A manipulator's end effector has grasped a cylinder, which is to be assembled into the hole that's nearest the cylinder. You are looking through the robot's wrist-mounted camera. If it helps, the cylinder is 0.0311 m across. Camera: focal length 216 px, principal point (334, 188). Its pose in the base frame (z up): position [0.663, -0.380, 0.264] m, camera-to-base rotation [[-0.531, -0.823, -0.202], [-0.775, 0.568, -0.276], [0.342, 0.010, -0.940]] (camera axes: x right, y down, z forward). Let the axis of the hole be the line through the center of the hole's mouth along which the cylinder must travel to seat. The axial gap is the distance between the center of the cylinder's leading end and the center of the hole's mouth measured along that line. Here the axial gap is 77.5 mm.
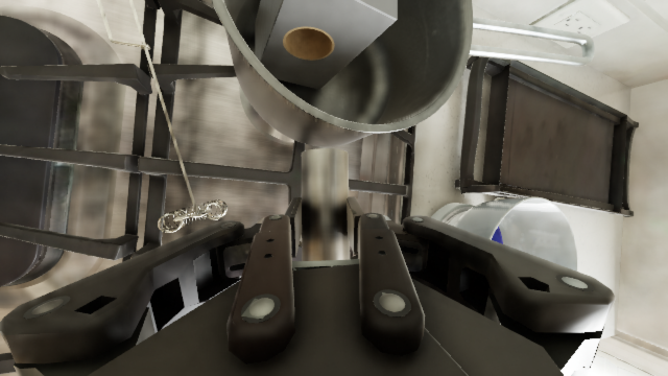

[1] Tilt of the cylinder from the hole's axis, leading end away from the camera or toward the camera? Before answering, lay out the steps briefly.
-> If it were straight, the cylinder would be seen about 82° from end-on
It's seen about 78° from end-on
Its back end leans 82 - 78 = 4° toward the camera, so its leading end points away from the camera
Final answer: away
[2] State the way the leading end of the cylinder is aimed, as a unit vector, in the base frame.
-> [0.82, -0.57, -0.06]
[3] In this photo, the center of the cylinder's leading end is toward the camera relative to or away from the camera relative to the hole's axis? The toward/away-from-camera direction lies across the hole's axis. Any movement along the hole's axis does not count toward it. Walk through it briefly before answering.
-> Leading end at (324, 153), hole at (309, 45)
Gap along the axis ≈ 77.5 mm
Pushed straight in, it lands at (325, 36)
Its miss has a component of 9.6 px toward the camera
Scale that way ≈ 0.97 px/mm
Offset = 9.6 / 0.97 = 9.9 mm
Final answer: toward
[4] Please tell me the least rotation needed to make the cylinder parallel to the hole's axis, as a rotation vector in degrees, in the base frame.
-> [-2, -3, 0]
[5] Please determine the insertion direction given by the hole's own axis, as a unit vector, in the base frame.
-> [0.82, -0.57, 0.00]
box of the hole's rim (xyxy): [285, 28, 332, 59]
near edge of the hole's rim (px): (308, 28)
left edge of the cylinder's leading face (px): (301, 153)
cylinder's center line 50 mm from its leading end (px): (325, 229)
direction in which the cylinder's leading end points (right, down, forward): [-0.01, -1.00, 0.04]
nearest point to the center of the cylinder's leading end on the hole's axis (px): (308, 155)
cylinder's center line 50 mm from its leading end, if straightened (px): (324, 228)
